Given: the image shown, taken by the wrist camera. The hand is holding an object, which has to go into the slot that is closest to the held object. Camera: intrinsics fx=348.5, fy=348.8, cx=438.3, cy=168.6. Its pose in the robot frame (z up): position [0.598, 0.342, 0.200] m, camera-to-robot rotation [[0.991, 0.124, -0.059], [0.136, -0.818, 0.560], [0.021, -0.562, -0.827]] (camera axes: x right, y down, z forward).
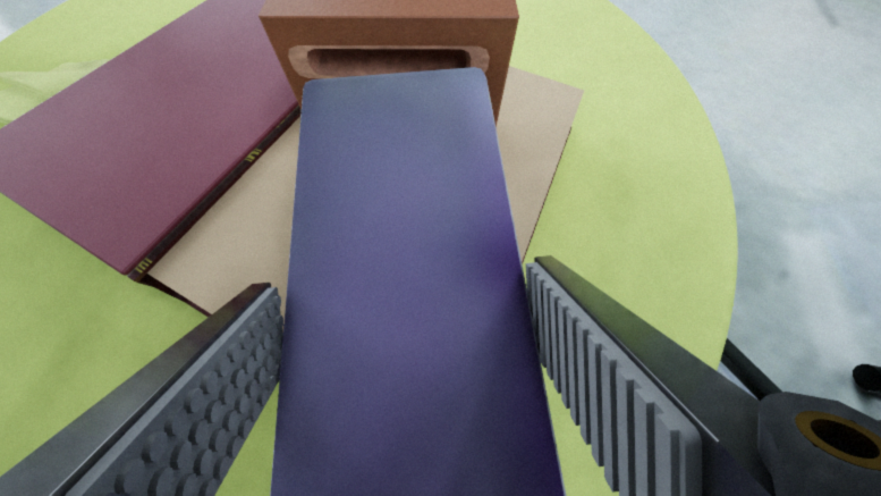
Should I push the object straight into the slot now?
No. Tilt the object's back end 7 degrees left and 8 degrees toward the camera, pivoting on its leading end. Shift the object 3 mm left and 7 mm away from the camera. Then guide it straight in.

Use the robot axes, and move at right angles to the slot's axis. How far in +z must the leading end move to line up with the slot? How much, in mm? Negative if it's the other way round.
-6

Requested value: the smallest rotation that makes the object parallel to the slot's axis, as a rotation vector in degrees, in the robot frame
[-9, -1, -6]

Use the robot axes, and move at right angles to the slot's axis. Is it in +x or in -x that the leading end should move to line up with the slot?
-x

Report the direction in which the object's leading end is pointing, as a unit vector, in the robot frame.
[-0.23, 0.96, 0.16]

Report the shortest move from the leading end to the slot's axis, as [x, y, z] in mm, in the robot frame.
[-4.1, -0.6, -6.4]

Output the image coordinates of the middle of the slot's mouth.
(389, 63)

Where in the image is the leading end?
(395, 79)

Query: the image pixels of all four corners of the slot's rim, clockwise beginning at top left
(303, 48), (472, 49), (469, 76), (313, 75)

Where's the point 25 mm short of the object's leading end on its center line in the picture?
(399, 141)

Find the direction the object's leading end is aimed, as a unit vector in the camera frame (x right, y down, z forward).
[-0.10, -0.90, 0.42]

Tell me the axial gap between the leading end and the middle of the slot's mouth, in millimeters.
17

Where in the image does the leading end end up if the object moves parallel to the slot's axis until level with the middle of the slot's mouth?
(399, 49)

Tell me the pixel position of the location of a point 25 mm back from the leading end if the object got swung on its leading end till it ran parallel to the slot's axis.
(390, 133)
